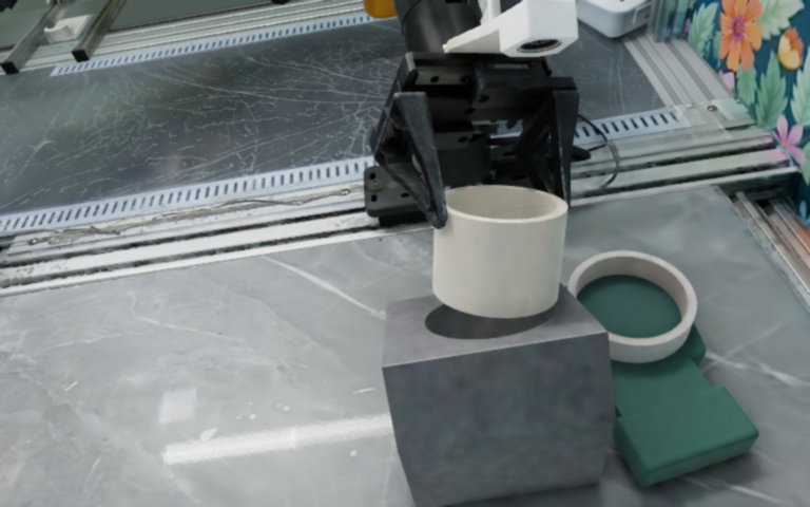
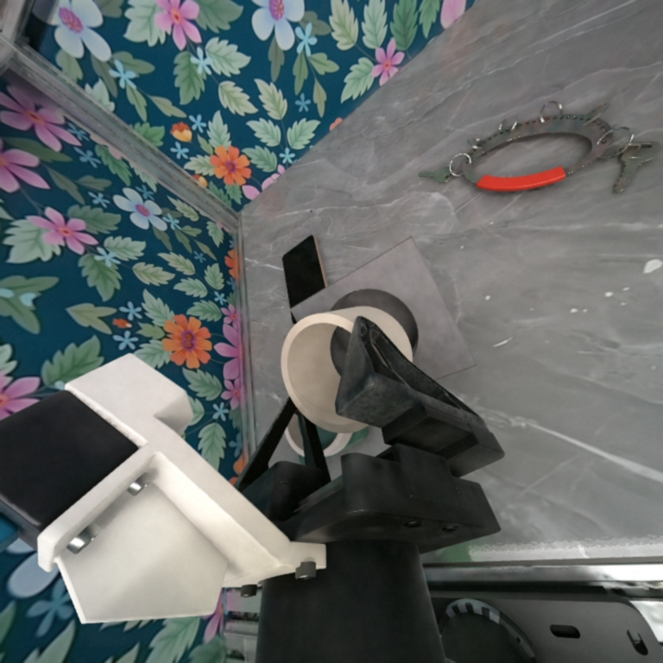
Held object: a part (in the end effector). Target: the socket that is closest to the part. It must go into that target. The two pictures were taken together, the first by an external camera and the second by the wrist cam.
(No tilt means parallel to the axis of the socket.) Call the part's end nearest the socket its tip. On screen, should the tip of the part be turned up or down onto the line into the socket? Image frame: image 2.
up

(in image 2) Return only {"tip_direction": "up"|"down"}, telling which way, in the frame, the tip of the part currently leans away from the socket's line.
{"tip_direction": "down"}

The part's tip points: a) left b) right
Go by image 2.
b

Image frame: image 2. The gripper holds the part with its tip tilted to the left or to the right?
The tip is tilted to the right.

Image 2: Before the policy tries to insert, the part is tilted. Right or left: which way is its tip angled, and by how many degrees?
Right, 13 degrees

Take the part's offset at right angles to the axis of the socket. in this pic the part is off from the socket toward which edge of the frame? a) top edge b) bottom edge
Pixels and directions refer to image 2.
b
